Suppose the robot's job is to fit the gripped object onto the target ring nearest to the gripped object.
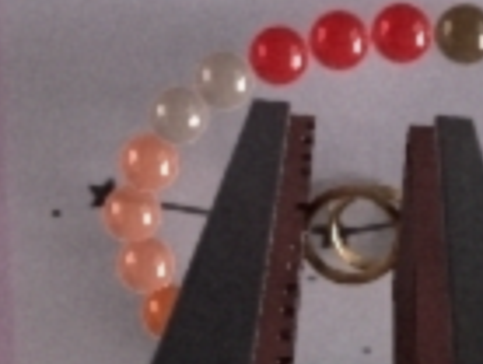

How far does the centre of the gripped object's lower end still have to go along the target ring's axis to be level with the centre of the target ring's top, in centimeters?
1.7 cm

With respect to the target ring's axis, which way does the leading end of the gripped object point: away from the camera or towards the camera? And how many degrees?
away, 3°

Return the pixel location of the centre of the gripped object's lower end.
(349, 231)

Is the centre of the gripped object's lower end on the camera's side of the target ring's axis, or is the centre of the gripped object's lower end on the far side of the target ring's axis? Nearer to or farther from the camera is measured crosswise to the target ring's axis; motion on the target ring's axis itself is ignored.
camera's side

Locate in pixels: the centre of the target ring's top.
(376, 235)

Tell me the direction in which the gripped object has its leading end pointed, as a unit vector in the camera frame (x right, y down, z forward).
[0.05, -0.30, 0.95]

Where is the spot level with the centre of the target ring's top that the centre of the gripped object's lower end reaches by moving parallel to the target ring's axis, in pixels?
(353, 167)
